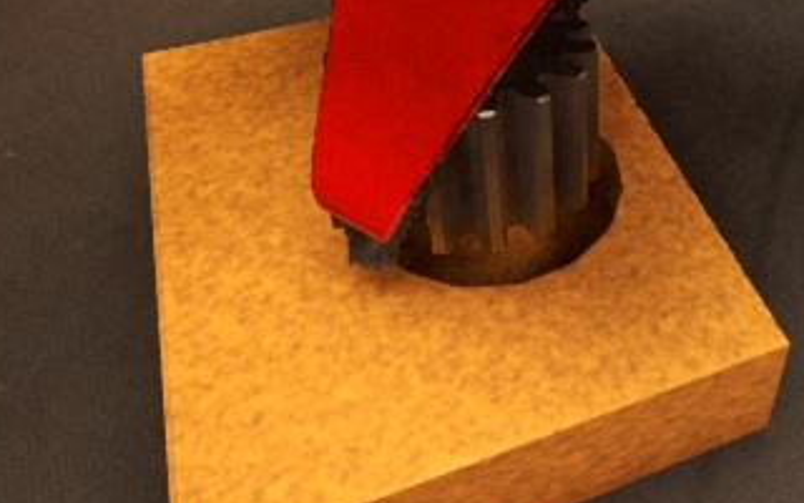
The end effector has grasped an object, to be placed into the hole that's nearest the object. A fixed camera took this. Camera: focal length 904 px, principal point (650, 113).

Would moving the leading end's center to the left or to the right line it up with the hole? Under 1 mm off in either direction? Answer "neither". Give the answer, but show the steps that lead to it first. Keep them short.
Leading end at (475, 174), hole at (492, 182)
Gap along the axis ≈ 4.3 mm
Pushed straight in, it lands at (477, 191)
Its miss has a component of 16.0 px to the left
Scale that way ≈ 5.78 px/mm
Offset = 16.0 / 5.78 = 2.8 mm
Final answer: Right
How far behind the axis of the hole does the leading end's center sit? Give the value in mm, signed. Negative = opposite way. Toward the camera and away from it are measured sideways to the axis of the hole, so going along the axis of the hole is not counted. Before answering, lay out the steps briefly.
Leading end at (475, 174), hole at (492, 182)
Gap along the axis ≈ 4.3 mm
Pushed straight in, it lands at (477, 191)
Its miss has a component of 7.1 px toward the viewer
Scale that way ≈ 4.15 px/mm
Offset = 7.1 / 4.15 = 1.7 mm
Final answer: -1.7
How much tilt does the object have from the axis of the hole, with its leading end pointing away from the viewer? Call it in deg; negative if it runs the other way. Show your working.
Leading end at (475, 174)
10 mm back along its center line: (471, 125)
If it were straight, that would be at (471, 131)
The difference has a component of 7.3 px away from the viewer
At about 4.14 px/mm, that's 7.3 / 4.14 = 1.8 mm
Its back end leans asin(1.8 / 10) = 10° that way, so its leading end points toward the viewer
Final answer: -10
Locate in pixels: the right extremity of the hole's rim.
(620, 168)
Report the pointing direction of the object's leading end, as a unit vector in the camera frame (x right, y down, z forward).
[-0.03, 0.85, 0.53]
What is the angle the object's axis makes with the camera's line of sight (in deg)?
54°
